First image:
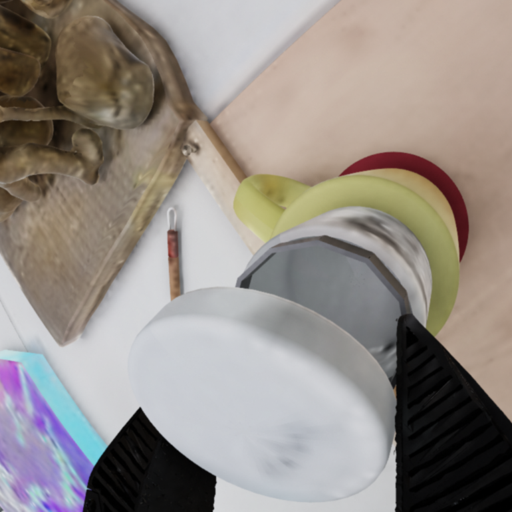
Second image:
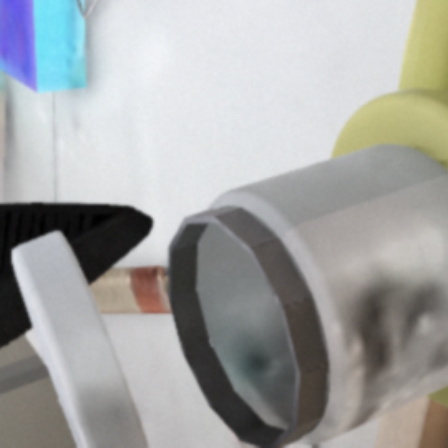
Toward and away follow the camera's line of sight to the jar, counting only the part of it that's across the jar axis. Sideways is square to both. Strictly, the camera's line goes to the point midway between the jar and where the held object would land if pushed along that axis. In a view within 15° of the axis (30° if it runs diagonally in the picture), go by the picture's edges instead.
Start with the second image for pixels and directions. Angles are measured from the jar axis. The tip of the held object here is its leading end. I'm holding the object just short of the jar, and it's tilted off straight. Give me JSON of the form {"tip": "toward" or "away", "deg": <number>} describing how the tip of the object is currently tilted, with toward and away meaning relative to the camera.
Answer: {"tip": "toward", "deg": 15.9}
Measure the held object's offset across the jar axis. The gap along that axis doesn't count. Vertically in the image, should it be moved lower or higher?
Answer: Lower
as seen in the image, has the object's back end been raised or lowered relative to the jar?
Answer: it's been lowered.
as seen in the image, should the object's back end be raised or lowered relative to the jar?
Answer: it should be raised.
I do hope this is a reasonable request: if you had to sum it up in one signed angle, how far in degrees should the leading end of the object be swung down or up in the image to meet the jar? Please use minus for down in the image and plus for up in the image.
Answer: -1.6°
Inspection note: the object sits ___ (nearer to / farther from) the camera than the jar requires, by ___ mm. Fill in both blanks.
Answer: Farther from, 5 mm
